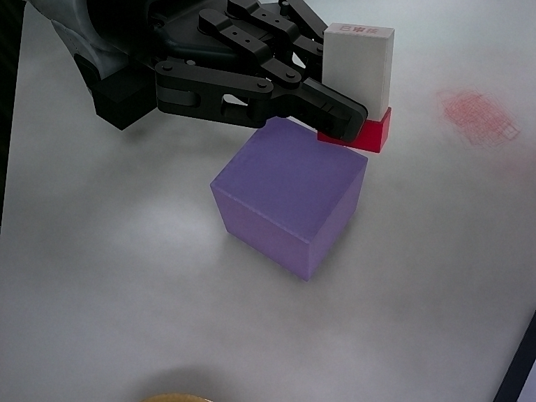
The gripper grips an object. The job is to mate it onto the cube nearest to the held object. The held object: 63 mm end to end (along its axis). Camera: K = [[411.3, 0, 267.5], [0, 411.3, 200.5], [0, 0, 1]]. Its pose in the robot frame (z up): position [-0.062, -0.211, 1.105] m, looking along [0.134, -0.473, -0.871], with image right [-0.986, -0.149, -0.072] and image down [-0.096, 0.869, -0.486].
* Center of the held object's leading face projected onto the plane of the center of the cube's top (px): [350, 148]

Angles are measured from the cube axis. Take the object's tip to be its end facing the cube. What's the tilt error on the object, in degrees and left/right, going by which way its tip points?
3° right

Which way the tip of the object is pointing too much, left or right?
It points too much to the right.

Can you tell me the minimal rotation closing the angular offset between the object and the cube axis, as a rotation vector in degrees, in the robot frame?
[-18, -4, 0]
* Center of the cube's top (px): [289, 171]

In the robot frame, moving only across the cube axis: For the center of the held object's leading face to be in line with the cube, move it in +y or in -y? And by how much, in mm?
+y, 20 mm
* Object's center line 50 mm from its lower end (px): [357, 55]
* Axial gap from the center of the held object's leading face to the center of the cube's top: 9 mm
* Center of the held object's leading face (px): [352, 138]
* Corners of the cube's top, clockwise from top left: [272, 110], [369, 157], [308, 244], [208, 184]

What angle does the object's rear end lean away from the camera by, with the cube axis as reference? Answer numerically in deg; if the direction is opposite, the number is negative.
18

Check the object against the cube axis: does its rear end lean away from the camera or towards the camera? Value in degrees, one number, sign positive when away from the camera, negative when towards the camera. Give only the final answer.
18

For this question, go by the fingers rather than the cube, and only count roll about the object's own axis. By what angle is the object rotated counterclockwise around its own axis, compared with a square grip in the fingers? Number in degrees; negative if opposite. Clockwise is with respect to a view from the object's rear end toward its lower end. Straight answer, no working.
6

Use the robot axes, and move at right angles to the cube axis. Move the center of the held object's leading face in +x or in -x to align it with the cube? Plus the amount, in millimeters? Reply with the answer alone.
+x, 35 mm

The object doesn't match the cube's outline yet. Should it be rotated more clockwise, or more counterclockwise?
It should be rotated more clockwise.

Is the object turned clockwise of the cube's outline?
No.
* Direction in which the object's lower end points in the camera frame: [0.09, 0.73, 0.68]

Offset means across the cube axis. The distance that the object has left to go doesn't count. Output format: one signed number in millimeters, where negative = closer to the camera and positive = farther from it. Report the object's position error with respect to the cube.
19

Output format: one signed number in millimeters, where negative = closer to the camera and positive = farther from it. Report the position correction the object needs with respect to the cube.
-19

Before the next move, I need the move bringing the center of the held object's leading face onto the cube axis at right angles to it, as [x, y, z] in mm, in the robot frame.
[34.9, 20.3, 0.0]
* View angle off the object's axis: 56 degrees
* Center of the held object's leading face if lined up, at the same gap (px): [288, 162]

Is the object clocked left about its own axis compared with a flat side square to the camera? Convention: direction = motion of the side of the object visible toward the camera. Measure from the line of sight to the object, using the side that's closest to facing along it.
Yes
